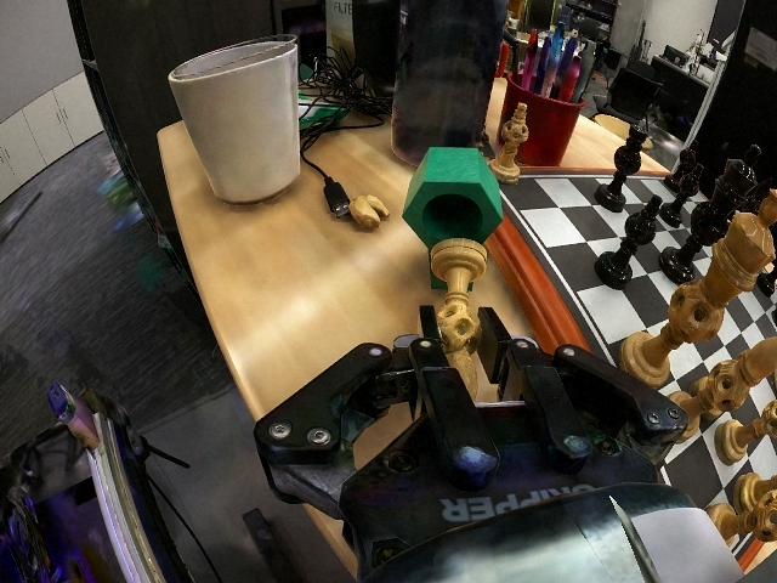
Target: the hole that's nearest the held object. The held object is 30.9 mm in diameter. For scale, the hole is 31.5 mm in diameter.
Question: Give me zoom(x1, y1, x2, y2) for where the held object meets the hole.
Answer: zoom(330, 160, 570, 400)
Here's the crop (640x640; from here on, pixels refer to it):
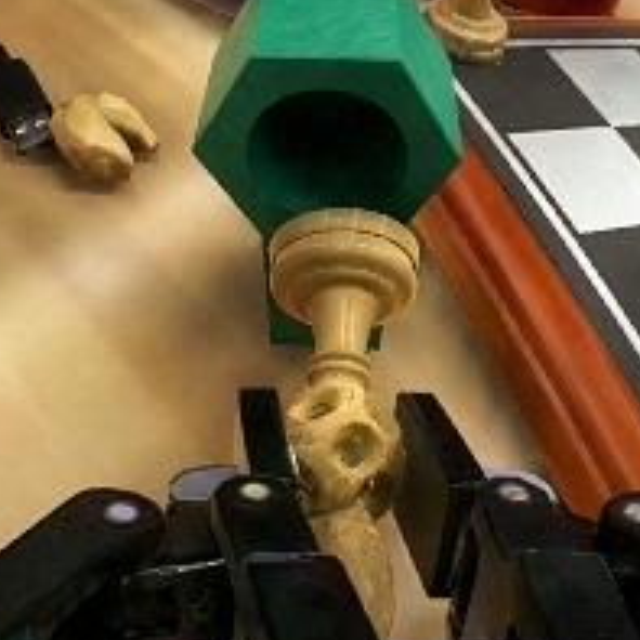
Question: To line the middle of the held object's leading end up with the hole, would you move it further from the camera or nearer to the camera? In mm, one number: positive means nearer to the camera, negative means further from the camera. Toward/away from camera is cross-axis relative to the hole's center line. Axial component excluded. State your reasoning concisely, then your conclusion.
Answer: Leading end at (343, 253), hole at (326, 157)
Gap along the axis ≈ 3.7 mm
Pushed straight in, it lands at (344, 241)
Its miss has a component of 82.4 px further from the camera
Scale that way ≈ 3.77 px/mm
Offset = 82.4 / 3.77 = 21.9 mm
Answer: 21.9
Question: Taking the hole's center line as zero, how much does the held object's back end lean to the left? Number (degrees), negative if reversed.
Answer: -2
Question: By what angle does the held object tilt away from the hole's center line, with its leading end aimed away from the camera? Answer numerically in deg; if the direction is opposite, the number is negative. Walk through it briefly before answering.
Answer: If it were straight, the held object would be seen about 45° from end-on
It's seen about 56° from end-on
Its back end leans 56 - 45 = 11° further from the camera, so its leading end points nearer to the camera
Answer: -11
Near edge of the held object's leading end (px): (347, 208)
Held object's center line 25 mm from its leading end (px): (341, 362)
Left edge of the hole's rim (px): (244, 153)
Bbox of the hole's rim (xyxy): [245, 89, 408, 218]
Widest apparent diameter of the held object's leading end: 150 px
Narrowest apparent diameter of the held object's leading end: 85 px
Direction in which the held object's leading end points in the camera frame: [0.12, -0.88, 0.46]
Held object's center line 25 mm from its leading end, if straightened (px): (338, 347)
